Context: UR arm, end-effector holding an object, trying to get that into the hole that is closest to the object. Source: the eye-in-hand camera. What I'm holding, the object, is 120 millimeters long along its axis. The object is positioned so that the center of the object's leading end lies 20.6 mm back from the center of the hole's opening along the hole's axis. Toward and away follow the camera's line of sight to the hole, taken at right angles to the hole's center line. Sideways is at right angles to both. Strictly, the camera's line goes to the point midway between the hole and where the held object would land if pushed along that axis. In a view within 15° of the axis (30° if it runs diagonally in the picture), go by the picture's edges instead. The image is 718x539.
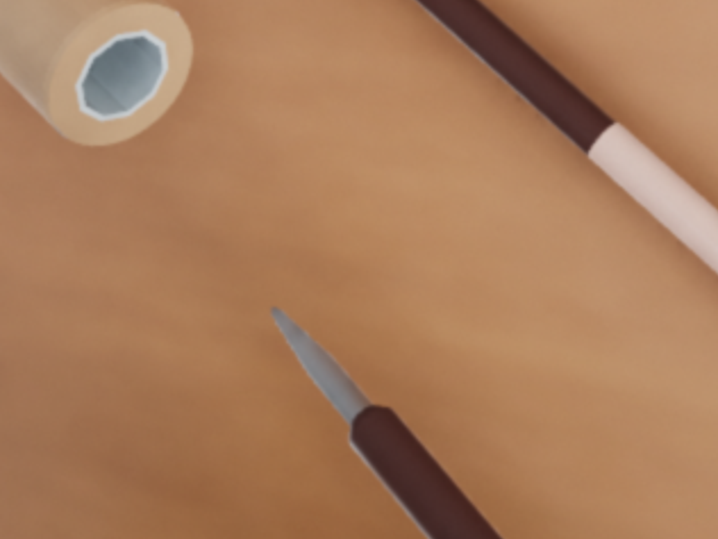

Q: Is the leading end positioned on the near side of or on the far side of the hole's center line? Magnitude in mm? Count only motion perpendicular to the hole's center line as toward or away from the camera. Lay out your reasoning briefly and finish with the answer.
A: Leading end at [271, 307], hole at [123, 76]
Gap along the axis ≈ 20.6 mm
Pushed straight in, it lands at [119, 155]
Its miss has a component of 54.0 px to the far side
Scale that way ≈ 8.53 px/mm
Offset = 54.0 / 8.53 = 6.3 mm
Final answer: 6.3 mm to the far side
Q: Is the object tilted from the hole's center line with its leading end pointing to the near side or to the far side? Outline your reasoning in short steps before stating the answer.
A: If it were straight, the object would be seen about 58° from end-on
It's seen about 67° from end-on
Its rear end leans 67 - 58 = 9° to the far side, so its leading end points to the near side
Final answer: Near side
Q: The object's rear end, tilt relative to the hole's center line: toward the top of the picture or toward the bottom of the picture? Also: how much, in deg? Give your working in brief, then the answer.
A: Leading end at [271, 307]
20 mm back along its center line: [443, 511]
If it were straight, that would be at [450, 486]
The difference has a component of 24.1 px toward the bottom of the picture
At about 14.8 px/mm, that's 24.1 / 14.8 = 1.6 mm
Its rear end leans asin(1.6 / 20) = 5° that way, so its leading end points toward the top of the picture
Final answer: 5 deg down
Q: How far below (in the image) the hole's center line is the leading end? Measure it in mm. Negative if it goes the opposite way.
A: 4.6
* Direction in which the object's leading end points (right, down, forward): [-0.64, -0.69, 0.35]
